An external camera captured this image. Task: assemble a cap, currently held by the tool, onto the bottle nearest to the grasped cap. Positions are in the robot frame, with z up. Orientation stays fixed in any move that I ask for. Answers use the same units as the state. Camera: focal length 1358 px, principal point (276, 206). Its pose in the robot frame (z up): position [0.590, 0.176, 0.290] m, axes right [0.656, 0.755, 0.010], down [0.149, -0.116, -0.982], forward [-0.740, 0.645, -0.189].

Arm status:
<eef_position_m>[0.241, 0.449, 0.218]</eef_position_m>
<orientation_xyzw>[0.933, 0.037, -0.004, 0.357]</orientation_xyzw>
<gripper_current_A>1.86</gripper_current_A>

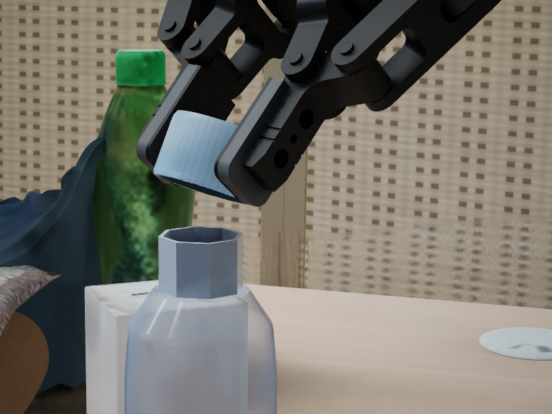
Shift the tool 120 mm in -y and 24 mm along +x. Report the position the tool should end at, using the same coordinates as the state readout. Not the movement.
[0.265, 0.329, 0.218]
